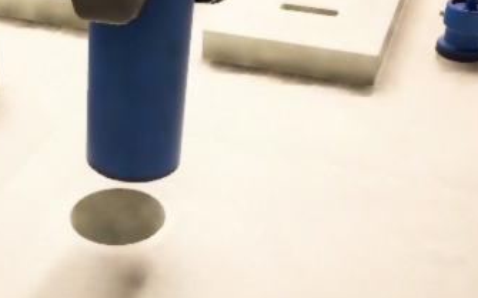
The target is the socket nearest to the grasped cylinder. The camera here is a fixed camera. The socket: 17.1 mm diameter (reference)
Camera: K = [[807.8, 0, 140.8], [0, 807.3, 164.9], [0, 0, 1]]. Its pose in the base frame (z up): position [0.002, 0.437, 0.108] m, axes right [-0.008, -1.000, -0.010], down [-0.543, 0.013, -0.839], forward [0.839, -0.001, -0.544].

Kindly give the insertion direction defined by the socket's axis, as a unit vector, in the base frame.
[0.00, 0.00, -1.00]

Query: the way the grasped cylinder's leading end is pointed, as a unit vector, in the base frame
[-0.05, 0.06, -1.00]

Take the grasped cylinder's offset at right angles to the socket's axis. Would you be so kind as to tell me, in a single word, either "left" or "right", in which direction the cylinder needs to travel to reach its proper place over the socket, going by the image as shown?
left

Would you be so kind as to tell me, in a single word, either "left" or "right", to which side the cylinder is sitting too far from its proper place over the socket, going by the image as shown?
right

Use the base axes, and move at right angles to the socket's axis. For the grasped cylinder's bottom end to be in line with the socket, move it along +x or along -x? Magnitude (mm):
3.9 mm +x

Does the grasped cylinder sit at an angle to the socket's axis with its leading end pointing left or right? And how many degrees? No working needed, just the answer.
3.6° left

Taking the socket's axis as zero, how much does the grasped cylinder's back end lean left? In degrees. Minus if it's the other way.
-3.6

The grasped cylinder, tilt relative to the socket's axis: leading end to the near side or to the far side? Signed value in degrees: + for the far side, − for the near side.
-2.7

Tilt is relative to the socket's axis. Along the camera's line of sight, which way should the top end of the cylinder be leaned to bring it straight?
Toward the camera

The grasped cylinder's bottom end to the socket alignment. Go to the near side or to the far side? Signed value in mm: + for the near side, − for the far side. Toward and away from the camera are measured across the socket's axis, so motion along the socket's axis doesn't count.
-4.0

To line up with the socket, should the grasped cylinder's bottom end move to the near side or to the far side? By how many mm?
4.0 mm to the far side

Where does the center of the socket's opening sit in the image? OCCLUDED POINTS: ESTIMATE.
(117, 215)

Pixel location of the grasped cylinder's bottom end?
(133, 160)

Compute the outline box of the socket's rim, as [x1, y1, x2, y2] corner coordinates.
[70, 188, 164, 244]

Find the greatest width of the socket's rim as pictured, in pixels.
95

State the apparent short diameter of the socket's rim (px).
56

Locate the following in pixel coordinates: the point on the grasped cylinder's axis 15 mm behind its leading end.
(137, 78)

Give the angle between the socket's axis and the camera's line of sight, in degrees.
53.6

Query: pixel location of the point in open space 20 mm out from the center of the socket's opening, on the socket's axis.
(114, 119)

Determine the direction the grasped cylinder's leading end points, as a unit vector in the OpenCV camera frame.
[-0.05, 0.86, 0.50]

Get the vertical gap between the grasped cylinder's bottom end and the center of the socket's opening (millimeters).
14.3

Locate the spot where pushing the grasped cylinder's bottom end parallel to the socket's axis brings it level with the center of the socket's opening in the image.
(134, 227)

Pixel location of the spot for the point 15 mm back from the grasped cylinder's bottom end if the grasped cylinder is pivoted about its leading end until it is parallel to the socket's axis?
(131, 80)
